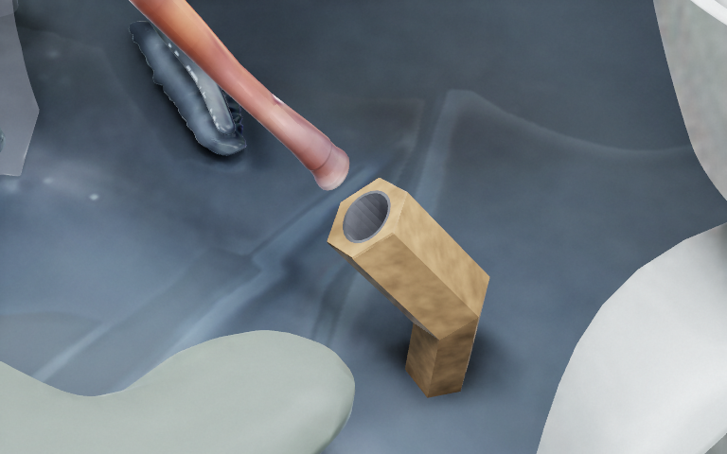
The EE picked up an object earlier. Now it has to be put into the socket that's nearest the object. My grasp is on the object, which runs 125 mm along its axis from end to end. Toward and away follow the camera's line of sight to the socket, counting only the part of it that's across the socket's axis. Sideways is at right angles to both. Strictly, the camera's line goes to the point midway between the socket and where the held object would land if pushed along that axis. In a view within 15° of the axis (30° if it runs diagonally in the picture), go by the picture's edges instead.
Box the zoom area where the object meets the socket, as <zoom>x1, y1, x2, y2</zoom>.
<zoom>240, 60, 480, 300</zoom>
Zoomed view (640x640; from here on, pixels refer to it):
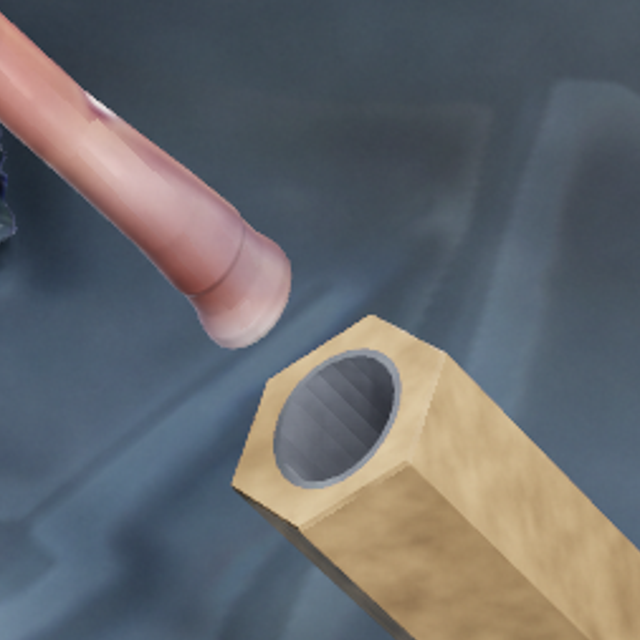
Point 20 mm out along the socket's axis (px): (207, 295)
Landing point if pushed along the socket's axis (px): (377, 424)

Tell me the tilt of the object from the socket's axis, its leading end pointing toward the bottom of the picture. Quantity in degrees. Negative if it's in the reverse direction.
-0.3
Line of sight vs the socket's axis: 53.2 degrees
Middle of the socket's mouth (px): (335, 418)
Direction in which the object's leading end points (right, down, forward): [0.58, 0.55, 0.60]

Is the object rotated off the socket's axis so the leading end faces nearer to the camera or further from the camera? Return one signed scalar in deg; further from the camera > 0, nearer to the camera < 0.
-0.1

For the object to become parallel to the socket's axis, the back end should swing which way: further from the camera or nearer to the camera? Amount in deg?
Nearer, 0.1 degrees
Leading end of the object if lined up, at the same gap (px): (214, 301)

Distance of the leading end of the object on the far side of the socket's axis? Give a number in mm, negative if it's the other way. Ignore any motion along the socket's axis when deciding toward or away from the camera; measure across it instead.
-5.3

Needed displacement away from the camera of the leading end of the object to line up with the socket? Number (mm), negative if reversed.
+5.3
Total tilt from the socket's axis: 0.3 degrees
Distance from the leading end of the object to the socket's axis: 5.8 mm
